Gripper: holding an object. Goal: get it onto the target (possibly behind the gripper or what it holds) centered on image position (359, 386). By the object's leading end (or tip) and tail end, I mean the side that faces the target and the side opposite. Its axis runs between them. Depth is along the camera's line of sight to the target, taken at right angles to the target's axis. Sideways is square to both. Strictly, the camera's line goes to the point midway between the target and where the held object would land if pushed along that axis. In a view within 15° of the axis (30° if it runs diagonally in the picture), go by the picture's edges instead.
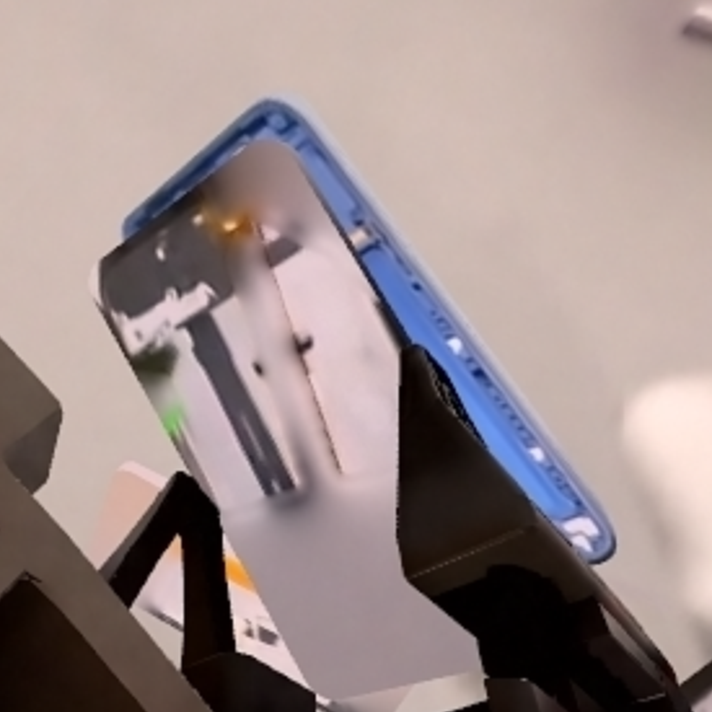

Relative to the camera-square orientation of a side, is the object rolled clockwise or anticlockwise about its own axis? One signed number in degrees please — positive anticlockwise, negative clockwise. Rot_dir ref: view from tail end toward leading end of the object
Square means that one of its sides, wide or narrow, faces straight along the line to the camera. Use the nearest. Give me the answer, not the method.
-19
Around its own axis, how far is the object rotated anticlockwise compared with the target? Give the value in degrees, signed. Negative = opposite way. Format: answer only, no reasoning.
-3
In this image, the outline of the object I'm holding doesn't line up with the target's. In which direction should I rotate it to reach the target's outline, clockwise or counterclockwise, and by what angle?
Counterclockwise, 3°.
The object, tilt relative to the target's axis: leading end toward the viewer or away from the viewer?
Away
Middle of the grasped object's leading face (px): (312, 438)
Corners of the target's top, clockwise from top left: (111, 232), (274, 73), (630, 554), (421, 615)
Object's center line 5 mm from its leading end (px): (307, 444)
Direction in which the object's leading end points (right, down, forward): [0.31, -0.17, 0.93]
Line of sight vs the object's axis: 26°
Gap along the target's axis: 0.0350 m
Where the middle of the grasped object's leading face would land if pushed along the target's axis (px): (349, 376)
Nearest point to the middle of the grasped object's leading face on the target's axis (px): (323, 449)
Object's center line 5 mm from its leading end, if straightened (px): (306, 448)
